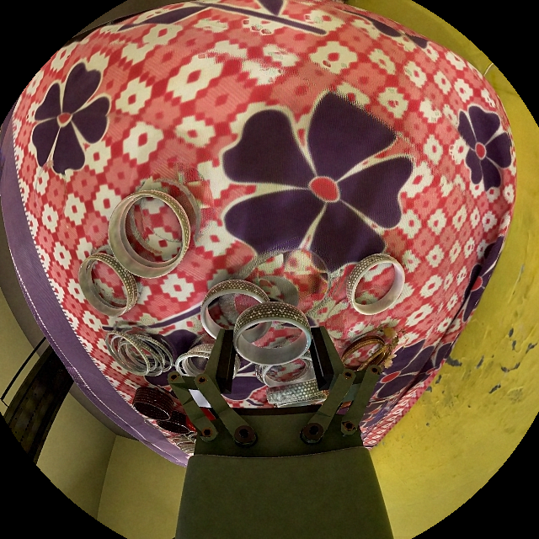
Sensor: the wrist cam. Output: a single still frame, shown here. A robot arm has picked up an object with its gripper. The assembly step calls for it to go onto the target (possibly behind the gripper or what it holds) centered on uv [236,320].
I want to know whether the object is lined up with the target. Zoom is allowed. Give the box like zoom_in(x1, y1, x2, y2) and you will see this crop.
zoom_in(180, 220, 420, 460)
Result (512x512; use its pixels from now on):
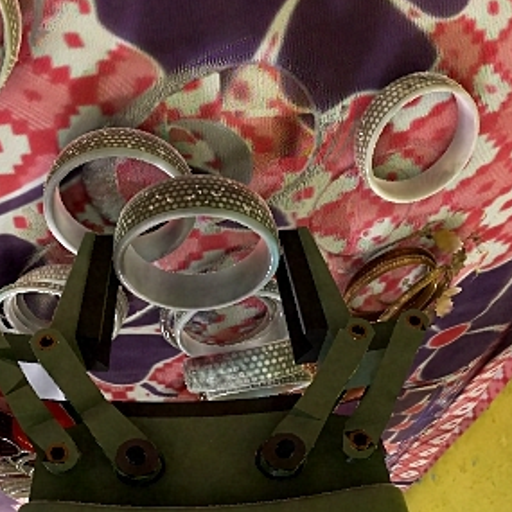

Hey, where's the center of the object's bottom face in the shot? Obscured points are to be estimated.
(195, 232)

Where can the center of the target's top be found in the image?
(119, 214)

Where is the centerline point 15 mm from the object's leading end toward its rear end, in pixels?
(196, 260)

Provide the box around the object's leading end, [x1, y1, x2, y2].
[118, 172, 272, 278]

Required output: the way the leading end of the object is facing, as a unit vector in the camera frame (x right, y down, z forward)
[-0.02, -0.52, 0.85]

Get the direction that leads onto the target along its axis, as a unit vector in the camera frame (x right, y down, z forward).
[-0.08, -0.43, 0.90]

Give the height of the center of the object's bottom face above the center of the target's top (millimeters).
6 mm

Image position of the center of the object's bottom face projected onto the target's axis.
(118, 223)

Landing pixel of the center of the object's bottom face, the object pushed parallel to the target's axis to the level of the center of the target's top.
(194, 223)

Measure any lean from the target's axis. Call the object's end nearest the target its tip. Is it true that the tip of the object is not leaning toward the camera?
No

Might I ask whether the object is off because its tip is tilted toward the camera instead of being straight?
Yes

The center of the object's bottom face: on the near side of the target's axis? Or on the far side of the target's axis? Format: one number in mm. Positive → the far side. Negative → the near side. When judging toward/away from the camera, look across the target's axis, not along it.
6

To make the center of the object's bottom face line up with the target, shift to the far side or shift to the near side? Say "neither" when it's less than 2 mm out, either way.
near side
